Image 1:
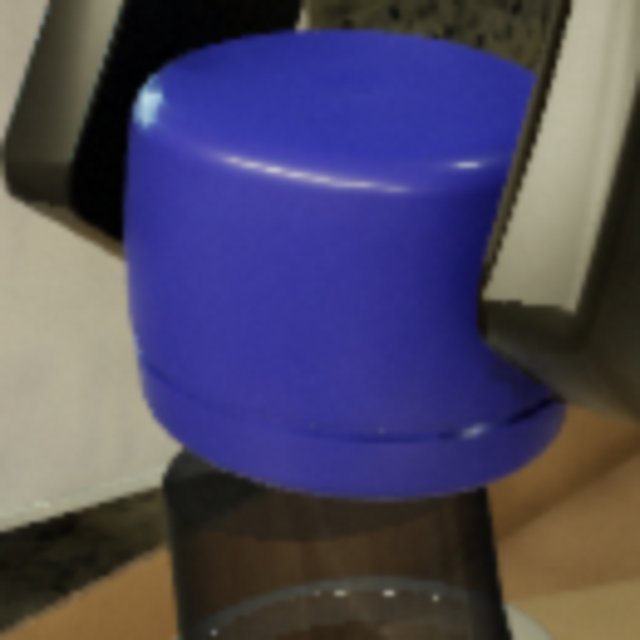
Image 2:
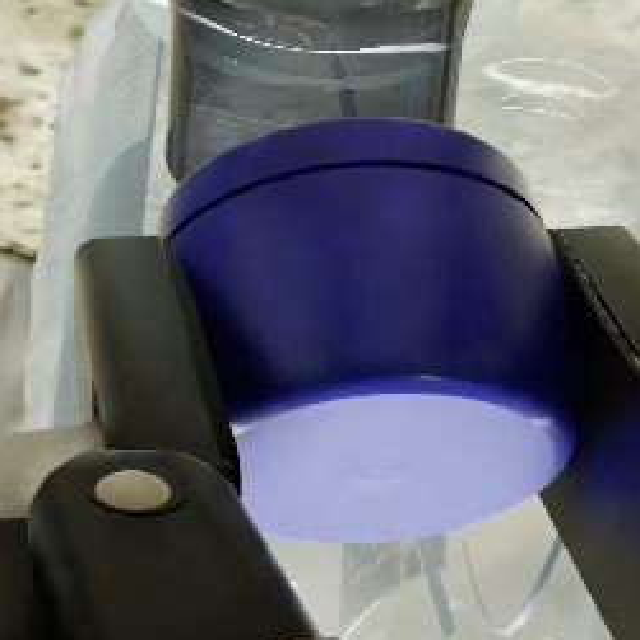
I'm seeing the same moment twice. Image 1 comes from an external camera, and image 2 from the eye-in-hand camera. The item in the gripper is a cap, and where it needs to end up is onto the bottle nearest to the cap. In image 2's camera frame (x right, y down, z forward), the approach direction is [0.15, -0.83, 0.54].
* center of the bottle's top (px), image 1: [321, 463]
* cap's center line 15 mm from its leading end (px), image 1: [357, 188]
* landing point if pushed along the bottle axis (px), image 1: [362, 464]
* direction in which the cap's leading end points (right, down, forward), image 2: [0.00, -0.81, 0.58]
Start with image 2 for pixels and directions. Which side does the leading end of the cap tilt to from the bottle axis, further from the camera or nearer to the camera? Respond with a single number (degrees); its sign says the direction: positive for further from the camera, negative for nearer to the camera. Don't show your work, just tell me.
1
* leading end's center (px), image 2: [341, 216]
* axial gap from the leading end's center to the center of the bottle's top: 4.9 mm
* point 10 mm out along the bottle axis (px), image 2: [298, 273]
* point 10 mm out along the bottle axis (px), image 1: [301, 328]
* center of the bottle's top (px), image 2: [306, 163]
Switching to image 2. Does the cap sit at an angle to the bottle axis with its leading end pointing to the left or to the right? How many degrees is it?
9° left
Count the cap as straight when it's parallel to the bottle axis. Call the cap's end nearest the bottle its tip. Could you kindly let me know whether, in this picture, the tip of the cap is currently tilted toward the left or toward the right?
The tip is tilted toward the left.
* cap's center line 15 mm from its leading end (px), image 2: [364, 388]
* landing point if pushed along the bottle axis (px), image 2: [343, 163]
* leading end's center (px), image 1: [353, 398]
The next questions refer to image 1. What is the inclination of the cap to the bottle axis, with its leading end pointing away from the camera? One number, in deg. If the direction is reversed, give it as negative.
3
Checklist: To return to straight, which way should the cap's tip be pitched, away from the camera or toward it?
The tip should be pitched 3° toward the camera.
